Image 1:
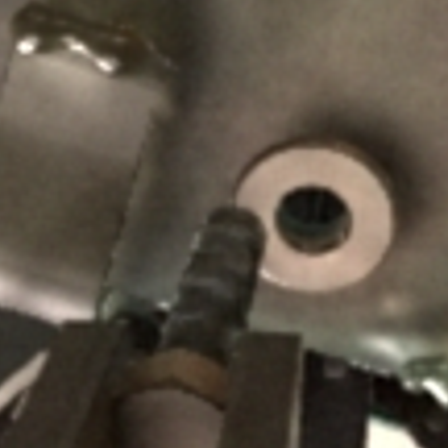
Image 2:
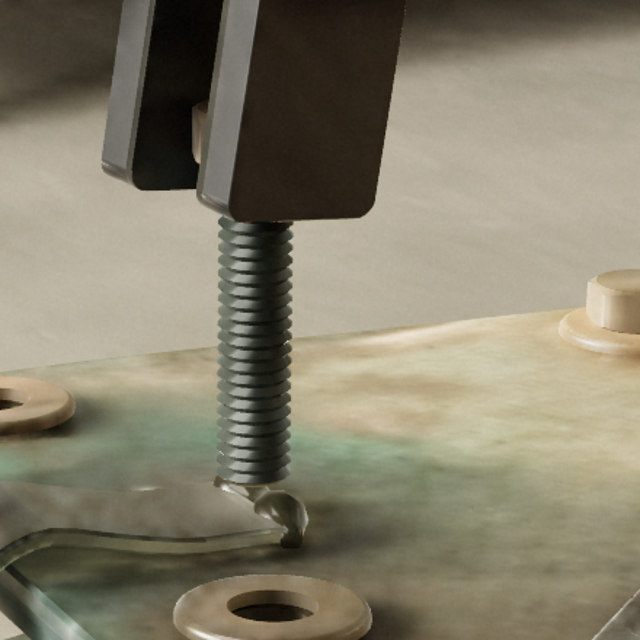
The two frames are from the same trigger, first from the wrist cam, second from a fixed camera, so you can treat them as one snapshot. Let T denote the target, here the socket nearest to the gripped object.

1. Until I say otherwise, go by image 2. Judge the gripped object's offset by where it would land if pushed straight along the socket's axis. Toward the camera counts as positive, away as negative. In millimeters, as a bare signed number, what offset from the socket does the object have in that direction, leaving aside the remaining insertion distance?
-9.6

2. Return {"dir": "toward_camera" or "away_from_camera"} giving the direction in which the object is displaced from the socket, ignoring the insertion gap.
{"dir": "away_from_camera"}

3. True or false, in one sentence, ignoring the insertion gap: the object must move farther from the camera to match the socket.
False, it must not move farther from the camera.

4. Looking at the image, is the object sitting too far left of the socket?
Yes

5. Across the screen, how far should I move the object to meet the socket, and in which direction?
2.6 mm to the right
